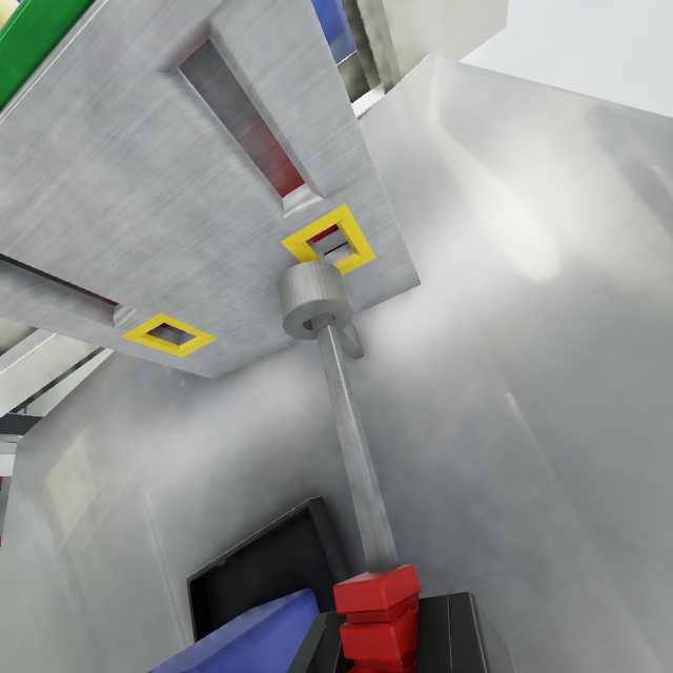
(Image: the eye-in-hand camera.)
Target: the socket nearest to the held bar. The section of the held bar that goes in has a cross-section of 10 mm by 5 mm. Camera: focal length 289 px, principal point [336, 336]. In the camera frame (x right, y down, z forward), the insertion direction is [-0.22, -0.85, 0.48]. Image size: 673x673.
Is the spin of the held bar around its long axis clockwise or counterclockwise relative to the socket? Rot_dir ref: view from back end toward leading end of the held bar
counterclockwise
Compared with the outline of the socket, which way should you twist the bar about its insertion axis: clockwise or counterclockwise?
Twist it clockwise.
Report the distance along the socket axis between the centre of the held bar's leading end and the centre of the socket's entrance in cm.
0.5 cm
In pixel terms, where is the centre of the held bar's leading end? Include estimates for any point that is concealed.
[325, 330]
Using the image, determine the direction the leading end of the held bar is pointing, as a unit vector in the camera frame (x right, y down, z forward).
[-0.22, -0.80, 0.56]
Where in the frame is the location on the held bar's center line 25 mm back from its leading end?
[337, 379]
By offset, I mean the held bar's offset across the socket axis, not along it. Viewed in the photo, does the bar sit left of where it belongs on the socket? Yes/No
No
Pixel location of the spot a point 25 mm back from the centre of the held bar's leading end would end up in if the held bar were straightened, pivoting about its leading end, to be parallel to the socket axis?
[337, 381]
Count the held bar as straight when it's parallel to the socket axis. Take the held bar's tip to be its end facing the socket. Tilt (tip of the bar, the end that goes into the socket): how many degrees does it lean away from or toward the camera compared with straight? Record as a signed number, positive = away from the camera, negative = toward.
6°
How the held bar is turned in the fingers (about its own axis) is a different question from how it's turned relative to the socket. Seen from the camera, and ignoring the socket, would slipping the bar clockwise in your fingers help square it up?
Yes
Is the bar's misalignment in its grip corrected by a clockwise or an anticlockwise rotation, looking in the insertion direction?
Clockwise
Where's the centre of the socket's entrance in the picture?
[318, 321]
